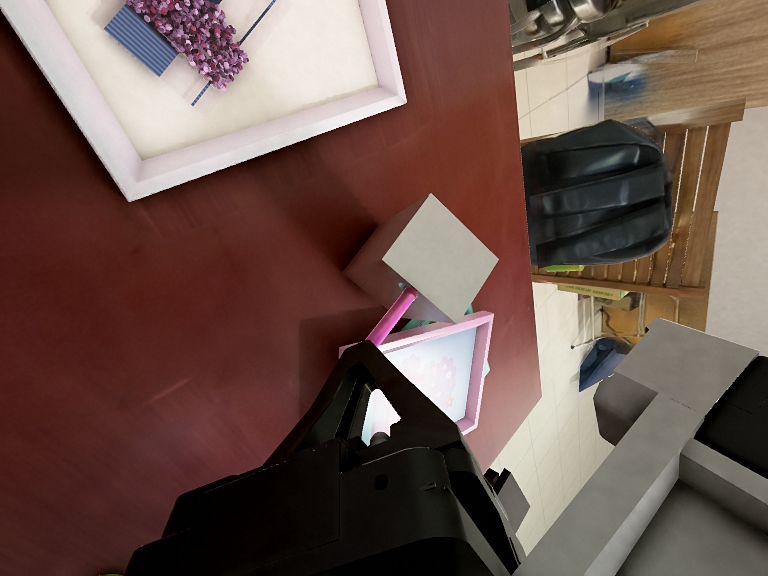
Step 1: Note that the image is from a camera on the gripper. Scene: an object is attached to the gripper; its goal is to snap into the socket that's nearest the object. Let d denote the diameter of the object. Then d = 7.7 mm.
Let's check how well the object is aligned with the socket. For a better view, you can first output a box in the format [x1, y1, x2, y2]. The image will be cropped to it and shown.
[350, 250, 450, 350]
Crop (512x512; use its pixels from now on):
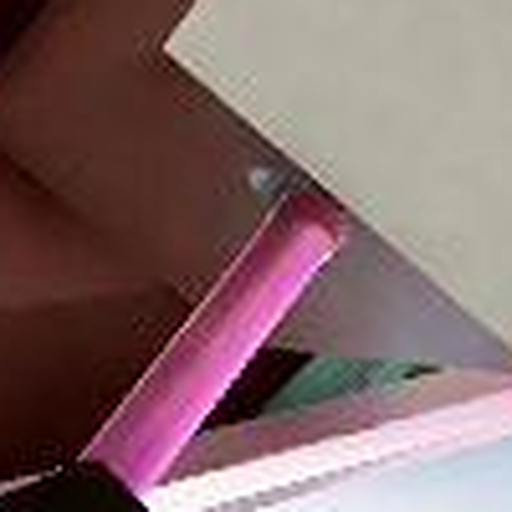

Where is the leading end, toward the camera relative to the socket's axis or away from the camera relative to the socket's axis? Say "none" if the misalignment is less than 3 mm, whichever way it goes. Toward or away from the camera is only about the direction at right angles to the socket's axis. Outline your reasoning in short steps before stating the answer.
Leading end at (318, 209), socket at (297, 204)
Gap along the axis ≈ 1.3 mm
Pushed straight in, it lands at (325, 200)
Its miss has a component of 19.9 px toward the camera
Scale that way ≈ 2.67 px/mm
Offset = 19.9 / 2.67 = 7.5 mm
Answer: toward

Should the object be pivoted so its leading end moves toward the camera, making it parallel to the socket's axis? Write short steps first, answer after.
If it were straight, the object would be seen about 73° from end-on
It's seen about 56° from end-on
Its tail end leans 73 - 56 = 17° toward the camera, so its leading end points away from the camera
Answer: yes

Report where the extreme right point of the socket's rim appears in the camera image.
(346, 238)

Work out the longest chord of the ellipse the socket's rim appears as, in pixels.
118 px

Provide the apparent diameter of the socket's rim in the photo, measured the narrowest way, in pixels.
33 px

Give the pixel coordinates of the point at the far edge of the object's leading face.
(306, 226)

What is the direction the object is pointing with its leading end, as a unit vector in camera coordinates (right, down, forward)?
[0.55, -0.65, 0.52]

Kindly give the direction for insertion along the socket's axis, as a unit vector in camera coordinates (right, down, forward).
[0.57, -0.79, 0.25]

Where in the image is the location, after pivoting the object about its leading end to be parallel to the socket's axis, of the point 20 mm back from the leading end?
(212, 362)
